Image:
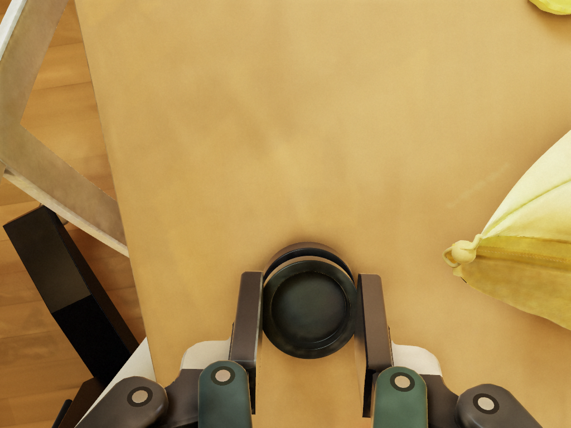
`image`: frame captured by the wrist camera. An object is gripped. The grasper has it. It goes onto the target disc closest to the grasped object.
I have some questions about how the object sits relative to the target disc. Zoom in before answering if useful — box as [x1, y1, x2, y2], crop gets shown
[200, 170, 400, 370]
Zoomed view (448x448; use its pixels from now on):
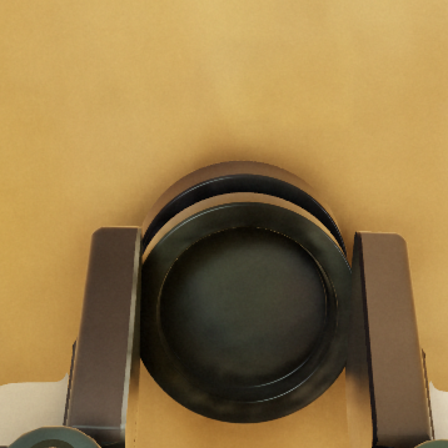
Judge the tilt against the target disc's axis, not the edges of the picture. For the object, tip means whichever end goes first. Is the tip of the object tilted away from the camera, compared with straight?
Yes
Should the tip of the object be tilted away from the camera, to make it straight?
No
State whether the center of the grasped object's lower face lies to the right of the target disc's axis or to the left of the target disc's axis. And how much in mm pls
0.4 mm left
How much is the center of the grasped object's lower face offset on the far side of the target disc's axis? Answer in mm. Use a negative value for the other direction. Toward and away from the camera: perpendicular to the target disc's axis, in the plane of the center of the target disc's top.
0.8
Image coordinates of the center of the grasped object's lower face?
(243, 299)
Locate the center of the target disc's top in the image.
(242, 276)
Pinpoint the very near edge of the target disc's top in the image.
(226, 175)
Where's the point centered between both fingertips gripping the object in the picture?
(246, 283)
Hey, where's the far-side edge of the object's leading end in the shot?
(259, 404)
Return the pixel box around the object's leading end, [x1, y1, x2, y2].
[132, 191, 353, 405]
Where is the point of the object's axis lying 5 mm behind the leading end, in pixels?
(245, 310)
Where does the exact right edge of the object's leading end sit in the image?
(352, 282)
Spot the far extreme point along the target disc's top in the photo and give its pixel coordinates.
(257, 373)
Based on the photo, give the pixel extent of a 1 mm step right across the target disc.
6.8
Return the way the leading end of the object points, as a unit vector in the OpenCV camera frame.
[-0.02, -0.13, 0.99]
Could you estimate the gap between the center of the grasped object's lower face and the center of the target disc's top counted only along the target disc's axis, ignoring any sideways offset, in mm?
6.4
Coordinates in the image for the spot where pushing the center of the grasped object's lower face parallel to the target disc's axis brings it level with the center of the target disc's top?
(240, 281)
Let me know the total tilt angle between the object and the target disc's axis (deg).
7.9
